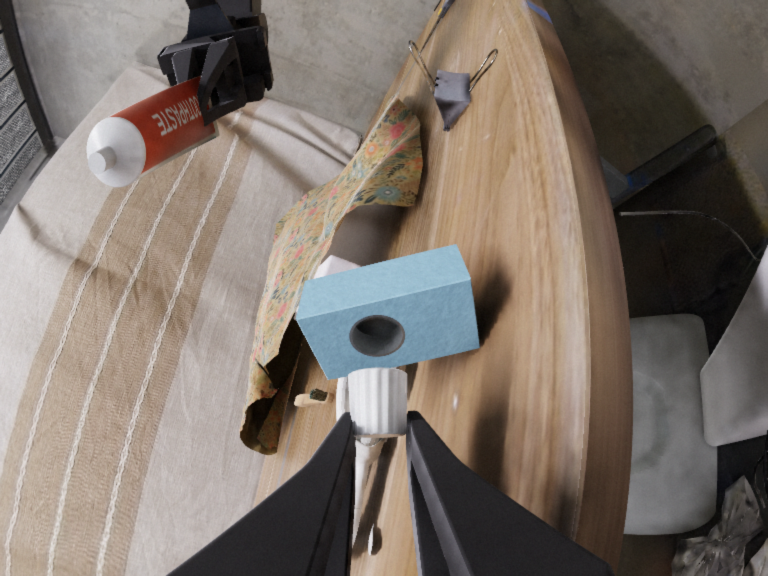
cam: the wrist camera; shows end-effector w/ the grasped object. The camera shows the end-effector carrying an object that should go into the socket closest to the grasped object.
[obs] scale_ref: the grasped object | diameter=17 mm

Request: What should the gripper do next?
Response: Tilt the object's rear end 29 degrees closer to the camera, pivoting on its leading end. Shift the object 10 mm farther from the camera. Then slide it straight in.
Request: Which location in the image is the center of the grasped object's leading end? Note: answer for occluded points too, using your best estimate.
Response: x=377, y=374
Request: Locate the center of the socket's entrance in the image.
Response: x=377, y=336
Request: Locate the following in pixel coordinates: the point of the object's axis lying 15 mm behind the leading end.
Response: x=378, y=426
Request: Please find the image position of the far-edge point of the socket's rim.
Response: x=377, y=354
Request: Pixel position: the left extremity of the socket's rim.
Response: x=351, y=337
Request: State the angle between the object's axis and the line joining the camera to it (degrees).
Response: 76 degrees
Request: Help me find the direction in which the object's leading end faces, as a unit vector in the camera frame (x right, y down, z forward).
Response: [-0.03, -0.89, 0.45]
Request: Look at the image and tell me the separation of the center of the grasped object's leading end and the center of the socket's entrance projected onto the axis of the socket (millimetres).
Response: 27 mm
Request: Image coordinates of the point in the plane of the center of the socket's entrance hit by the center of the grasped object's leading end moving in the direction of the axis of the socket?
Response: x=375, y=315
